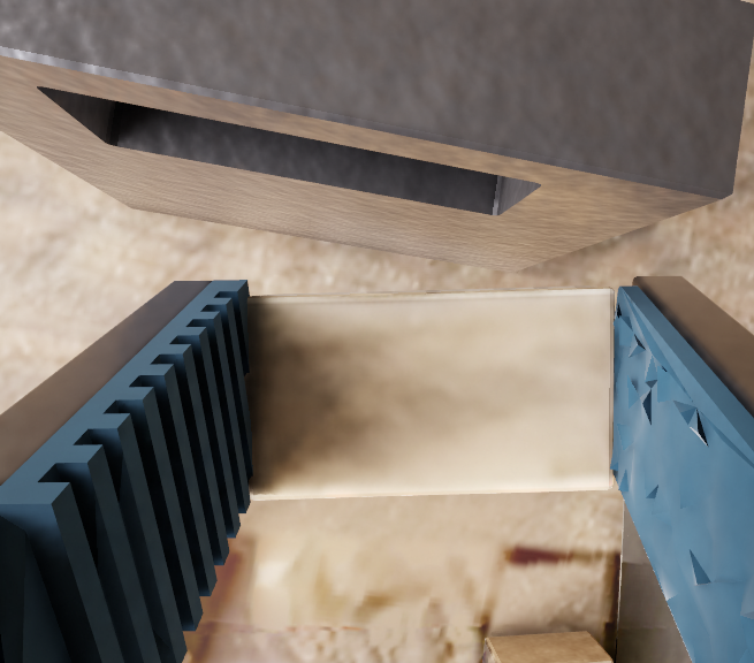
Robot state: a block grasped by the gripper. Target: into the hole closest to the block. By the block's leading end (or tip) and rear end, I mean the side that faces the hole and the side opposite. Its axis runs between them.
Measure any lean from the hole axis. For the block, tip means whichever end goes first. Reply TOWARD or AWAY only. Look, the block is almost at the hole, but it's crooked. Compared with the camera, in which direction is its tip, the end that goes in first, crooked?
TOWARD

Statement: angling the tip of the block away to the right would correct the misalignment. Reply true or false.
true

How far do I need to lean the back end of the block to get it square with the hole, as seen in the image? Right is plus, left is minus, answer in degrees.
-11°

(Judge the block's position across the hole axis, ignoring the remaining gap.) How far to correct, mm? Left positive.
15.7 mm

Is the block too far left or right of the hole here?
right

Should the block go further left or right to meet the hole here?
left

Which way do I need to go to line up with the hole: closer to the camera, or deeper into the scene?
Closer to the camera.

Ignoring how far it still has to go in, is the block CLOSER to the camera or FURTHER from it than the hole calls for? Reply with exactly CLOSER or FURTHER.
FURTHER
